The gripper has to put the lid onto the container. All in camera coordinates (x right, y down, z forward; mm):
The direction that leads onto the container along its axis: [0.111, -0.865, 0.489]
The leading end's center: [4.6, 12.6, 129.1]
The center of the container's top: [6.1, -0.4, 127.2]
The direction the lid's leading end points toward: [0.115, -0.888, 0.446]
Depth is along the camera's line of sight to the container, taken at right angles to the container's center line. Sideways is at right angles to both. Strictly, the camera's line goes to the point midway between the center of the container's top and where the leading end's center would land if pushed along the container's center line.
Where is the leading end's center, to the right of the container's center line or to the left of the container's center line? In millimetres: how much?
0.3 mm left

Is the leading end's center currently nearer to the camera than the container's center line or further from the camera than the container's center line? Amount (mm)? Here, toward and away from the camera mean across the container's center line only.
8.1 mm further

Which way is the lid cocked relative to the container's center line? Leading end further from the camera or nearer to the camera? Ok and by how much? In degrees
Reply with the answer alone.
2.8 degrees nearer
